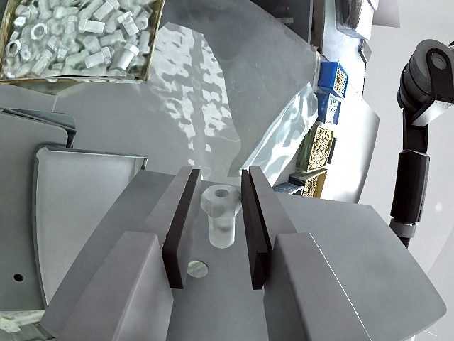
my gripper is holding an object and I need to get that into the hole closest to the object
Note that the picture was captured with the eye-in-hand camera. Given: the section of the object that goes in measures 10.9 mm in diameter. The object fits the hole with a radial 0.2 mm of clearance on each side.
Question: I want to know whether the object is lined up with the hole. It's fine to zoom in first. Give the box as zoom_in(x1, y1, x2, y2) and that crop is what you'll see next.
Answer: zoom_in(140, 170, 290, 320)
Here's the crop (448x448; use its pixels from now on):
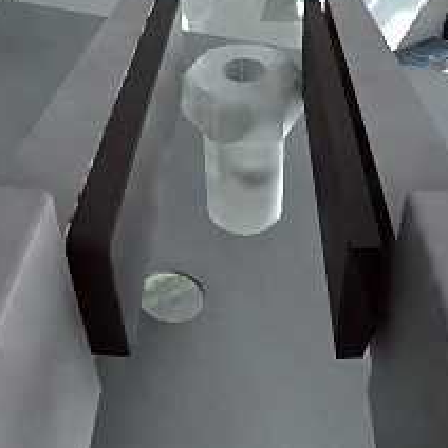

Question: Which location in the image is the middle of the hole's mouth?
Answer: [170, 295]

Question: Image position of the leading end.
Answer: [244, 211]

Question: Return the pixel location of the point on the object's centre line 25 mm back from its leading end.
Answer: [243, 70]

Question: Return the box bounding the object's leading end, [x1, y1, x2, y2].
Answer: [208, 186, 281, 237]

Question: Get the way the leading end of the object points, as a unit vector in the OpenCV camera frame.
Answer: [-0.01, 0.90, 0.44]

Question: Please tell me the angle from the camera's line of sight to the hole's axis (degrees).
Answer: 37°

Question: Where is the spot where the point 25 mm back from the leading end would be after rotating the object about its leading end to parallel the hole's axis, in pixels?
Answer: [278, 72]

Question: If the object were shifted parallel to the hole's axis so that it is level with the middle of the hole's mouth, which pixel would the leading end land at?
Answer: [224, 292]

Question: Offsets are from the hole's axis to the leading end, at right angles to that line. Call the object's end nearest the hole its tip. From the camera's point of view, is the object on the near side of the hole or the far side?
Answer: The far side.

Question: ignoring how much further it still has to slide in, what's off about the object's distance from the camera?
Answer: it's too far

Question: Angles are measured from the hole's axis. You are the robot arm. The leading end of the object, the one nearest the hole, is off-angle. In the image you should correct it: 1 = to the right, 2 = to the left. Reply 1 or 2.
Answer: 2

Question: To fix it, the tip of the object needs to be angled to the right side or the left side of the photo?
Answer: It needs to be angled to the left side.

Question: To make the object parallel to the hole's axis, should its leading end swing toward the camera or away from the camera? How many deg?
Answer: toward, 1°
